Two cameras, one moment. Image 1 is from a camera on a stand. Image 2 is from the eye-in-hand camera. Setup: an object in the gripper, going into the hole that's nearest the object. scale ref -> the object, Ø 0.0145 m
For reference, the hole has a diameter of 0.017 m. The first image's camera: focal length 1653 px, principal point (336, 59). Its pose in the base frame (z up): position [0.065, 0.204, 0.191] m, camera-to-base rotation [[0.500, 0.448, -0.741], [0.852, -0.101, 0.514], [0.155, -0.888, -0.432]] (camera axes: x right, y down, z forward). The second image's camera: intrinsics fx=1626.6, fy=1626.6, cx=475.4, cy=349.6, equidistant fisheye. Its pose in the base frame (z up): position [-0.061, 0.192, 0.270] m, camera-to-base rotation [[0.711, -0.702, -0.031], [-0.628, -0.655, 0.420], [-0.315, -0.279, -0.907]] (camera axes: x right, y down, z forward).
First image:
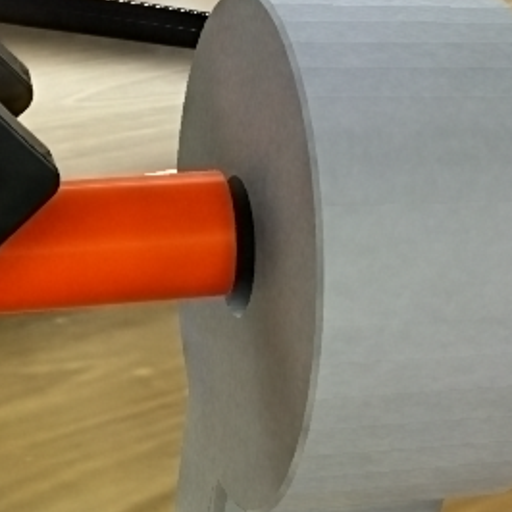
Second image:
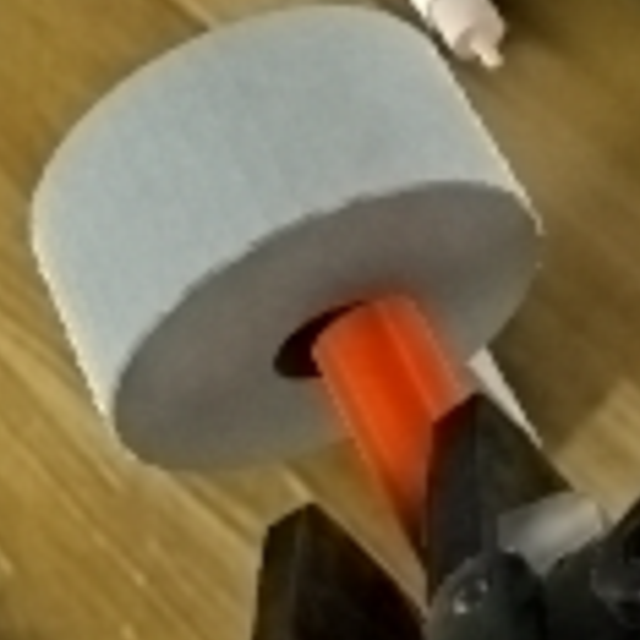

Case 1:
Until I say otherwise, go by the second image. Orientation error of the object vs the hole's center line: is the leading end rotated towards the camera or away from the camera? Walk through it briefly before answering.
If it were straight, the object would be seen about 64° from end-on
It's seen about 68° from end-on
Its back end leans 68 - 64 = 4° away from the camera, so its leading end points towards the camera
Answer: Towards
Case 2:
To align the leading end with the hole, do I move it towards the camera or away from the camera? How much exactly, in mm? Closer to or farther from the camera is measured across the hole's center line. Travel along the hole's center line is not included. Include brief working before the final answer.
The second image: leading end at (362, 328), hole at (332, 341)
The first image: leading end at (223, 232), hole at (235, 245)
Let g be the gap along the axis, d the offset away from the second image's camera, and s the offset to the right in the second image
s ≈ 4.3 mm
In the second image it looks 0.3 mm out along the axis: 0.9 g + 0.44 d = 0.3
In the first image it looks -1.6 mm across the axis (down is positive): 0.69 d + 0.72 s = -1.6
Solving: g = 3.7 mm, d = -6.8 mm
Answer: 6.8 mm away
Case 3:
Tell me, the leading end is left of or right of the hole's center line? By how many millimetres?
4.3 mm right
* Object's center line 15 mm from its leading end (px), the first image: (94, 242)
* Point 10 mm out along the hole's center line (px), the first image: (154, 248)
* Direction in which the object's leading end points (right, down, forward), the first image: [0.96, -0.04, 0.28]
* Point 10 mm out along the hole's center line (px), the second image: (364, 403)
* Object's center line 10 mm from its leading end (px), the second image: (396, 394)
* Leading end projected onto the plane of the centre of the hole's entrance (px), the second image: (351, 306)
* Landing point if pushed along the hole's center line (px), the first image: (252, 231)
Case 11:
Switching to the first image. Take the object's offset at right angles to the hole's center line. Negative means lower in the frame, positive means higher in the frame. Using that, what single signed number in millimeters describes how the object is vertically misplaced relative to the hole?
+1.6 mm
